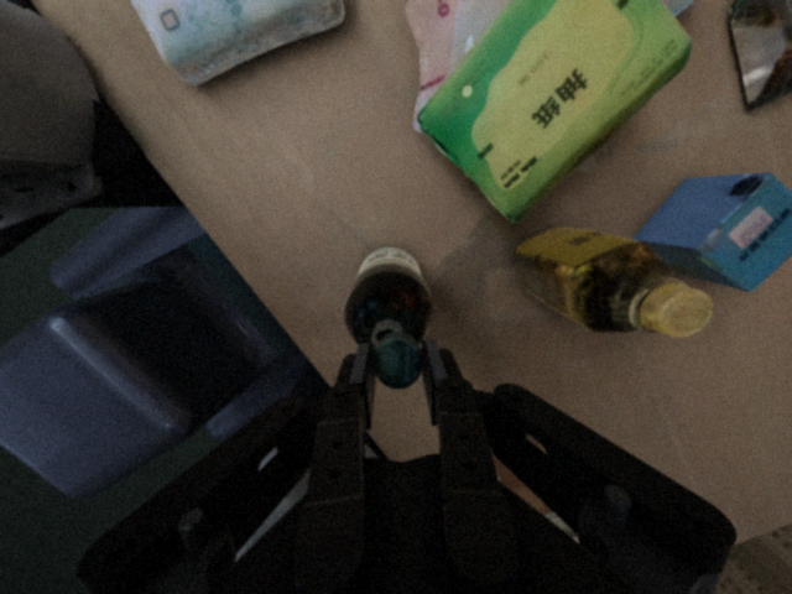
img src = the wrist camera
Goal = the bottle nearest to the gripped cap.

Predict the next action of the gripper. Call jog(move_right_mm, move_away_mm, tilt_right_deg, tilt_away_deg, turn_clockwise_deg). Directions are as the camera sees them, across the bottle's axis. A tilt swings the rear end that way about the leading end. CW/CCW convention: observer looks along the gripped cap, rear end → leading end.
jog(-5.1, 3.3, 1, 12, 0)
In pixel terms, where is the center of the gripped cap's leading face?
[397, 354]
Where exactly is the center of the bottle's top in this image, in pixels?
[388, 341]
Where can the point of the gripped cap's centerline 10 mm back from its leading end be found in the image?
[397, 360]
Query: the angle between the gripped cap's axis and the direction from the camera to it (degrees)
17°
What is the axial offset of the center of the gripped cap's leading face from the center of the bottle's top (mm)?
21.7 mm
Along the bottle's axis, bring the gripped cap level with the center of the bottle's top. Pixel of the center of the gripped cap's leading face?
[397, 336]
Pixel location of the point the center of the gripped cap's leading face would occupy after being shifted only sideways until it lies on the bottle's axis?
[387, 360]
